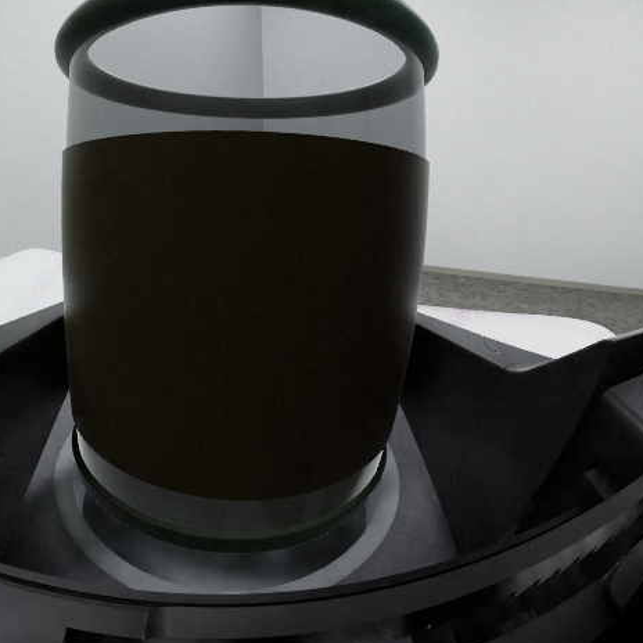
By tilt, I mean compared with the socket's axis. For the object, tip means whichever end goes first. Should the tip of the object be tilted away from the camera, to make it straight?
Yes
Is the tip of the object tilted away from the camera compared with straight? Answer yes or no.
no
